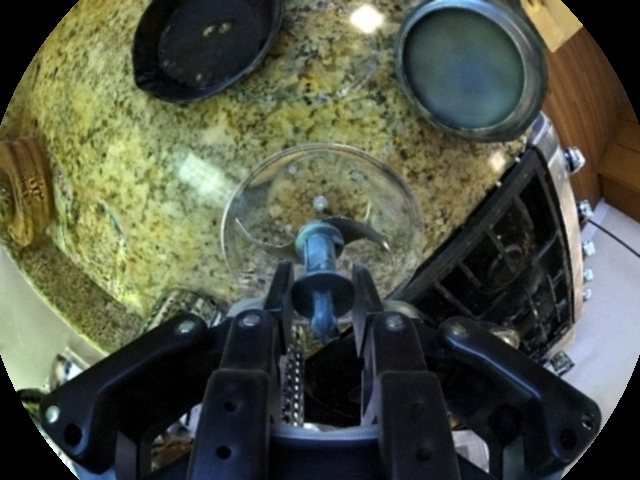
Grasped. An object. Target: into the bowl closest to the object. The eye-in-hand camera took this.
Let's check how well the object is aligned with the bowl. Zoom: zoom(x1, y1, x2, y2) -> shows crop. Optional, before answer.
zoom(140, 20, 510, 390)
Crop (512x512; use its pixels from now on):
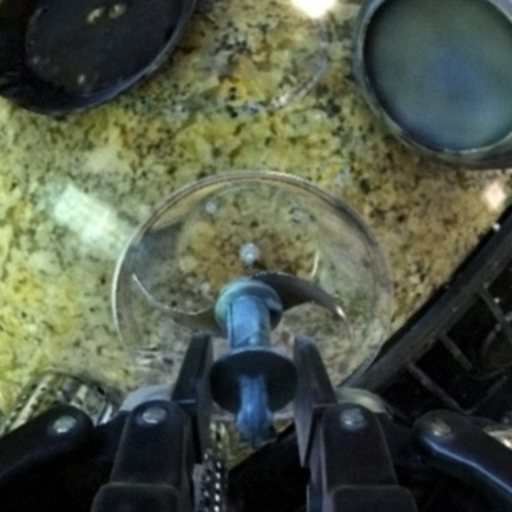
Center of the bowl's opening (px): (253, 321)
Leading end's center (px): (248, 302)
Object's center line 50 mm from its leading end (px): (248, 375)
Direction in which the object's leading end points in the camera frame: [0.00, -0.47, 0.88]
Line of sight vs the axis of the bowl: 31 deg
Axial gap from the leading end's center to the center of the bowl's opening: 0.7 mm
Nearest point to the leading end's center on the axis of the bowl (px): (253, 322)
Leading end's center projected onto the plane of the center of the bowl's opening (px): (248, 301)
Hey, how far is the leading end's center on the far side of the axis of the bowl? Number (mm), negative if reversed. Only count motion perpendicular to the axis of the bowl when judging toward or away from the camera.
-10.9
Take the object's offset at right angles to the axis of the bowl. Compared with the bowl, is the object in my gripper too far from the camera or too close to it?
It's too close to the camera.
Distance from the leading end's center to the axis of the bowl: 11.1 mm
